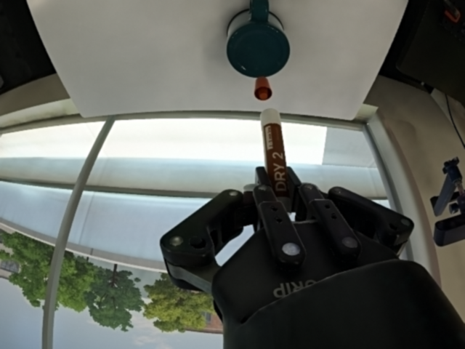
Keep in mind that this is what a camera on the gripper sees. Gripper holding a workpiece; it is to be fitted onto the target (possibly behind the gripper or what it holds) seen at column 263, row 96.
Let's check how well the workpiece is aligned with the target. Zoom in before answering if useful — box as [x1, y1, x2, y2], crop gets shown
[220, 60, 320, 160]
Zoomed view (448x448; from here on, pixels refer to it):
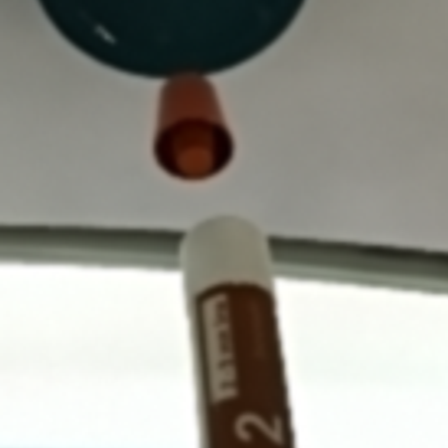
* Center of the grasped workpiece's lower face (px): [223, 243]
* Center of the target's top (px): [195, 162]
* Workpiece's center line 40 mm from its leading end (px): [245, 414]
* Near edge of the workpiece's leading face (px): [220, 214]
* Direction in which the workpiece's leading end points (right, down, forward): [0.00, -0.91, 0.42]
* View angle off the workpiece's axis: 50°
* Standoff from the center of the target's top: 33 mm
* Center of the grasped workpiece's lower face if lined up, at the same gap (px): [206, 259]
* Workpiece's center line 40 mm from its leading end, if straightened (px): [241, 397]
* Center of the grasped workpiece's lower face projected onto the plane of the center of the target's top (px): [210, 148]
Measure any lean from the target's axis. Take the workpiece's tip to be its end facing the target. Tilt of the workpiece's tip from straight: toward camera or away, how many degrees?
Toward, 8°
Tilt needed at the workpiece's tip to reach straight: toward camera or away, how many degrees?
Away, 8°
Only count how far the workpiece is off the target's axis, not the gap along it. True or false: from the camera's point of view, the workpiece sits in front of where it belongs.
True
